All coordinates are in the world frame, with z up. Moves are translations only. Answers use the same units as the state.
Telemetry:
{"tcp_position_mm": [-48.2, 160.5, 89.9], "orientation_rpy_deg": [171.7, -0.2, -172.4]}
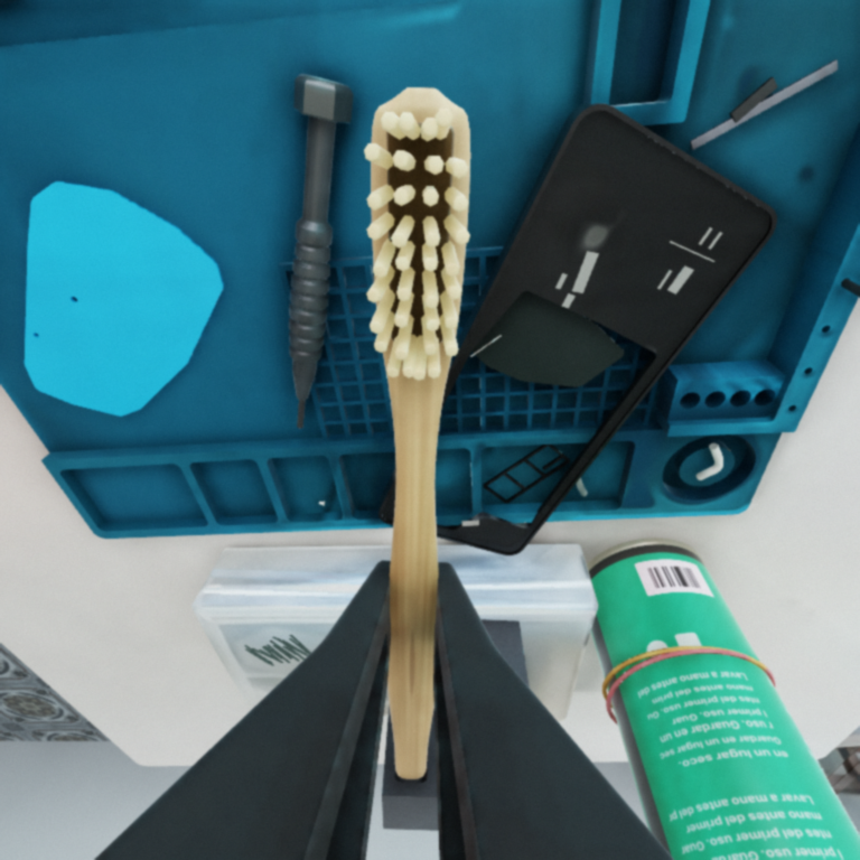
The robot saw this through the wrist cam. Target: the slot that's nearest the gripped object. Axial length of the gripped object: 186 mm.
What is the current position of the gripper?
[-48.2, 160.5, 89.9]
